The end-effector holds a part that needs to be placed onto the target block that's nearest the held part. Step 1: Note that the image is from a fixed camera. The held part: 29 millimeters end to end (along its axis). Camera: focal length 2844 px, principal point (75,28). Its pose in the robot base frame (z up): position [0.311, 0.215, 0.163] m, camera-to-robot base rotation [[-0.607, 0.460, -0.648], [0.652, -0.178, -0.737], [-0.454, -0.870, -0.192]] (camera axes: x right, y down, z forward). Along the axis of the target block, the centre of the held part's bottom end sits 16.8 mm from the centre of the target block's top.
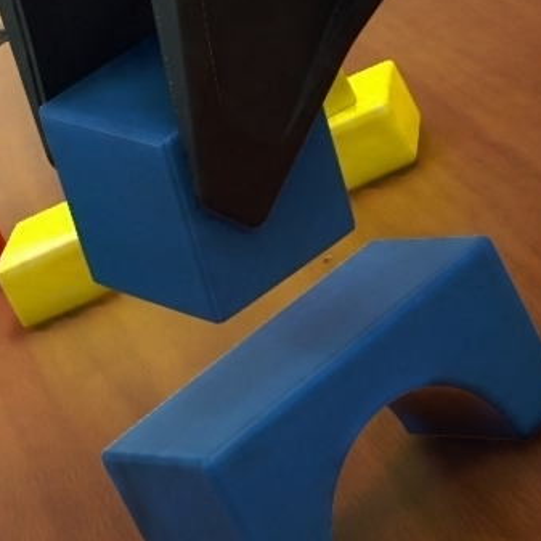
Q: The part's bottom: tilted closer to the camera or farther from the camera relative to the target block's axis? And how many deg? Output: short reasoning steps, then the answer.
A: If it were straight, the part would be seen about 73° from end-on
It's seen about 62° from end-on
Its rear end leans 73 - 62 = 11° closer to the camera, so its bottom points farther from the camera
=> Farther, 11°

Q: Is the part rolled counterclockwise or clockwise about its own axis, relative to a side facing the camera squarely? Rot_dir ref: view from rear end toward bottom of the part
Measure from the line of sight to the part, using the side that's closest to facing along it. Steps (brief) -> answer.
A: Across its bottom, its midline runs from (152,306) to (293,208)
Square to the camera, that would run from (129,284) to (319,228)
So it's rolled about 35° counterclockwise
=> Counterclockwise

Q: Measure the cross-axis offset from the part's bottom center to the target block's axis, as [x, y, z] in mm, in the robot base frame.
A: [-3.9, 0.6, 0.0]

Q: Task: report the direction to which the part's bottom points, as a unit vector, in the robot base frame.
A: [-0.01, -0.26, -0.96]

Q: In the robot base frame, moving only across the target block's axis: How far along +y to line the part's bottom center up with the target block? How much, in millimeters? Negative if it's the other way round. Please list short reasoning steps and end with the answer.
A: Move right ≈ 3.3 mm, along [-0.74, 0.67, 0.00]
Move farther from the camera ≈ 2.1 mm, along [-0.67, -0.74, 0.00]
y: 3.3 × 0.67 + 2.1 × -0.74 = 0.7 mm
=> 0.7

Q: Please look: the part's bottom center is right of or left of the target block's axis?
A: Left

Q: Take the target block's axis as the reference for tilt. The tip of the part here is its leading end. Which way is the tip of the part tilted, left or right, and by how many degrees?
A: Left, 10 degrees

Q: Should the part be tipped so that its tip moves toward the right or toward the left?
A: Its tip should move toward the right.

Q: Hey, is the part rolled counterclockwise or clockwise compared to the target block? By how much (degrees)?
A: 0°

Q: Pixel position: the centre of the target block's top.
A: (294,341)

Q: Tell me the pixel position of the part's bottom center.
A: (224,256)

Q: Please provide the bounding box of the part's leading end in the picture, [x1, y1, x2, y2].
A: [88, 190, 362, 329]

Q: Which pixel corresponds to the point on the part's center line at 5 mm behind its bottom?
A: (215,226)

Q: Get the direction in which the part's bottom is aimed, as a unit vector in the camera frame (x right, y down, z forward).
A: [0.27, 0.88, 0.39]

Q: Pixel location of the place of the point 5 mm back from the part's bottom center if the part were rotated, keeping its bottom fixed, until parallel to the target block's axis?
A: (208,226)
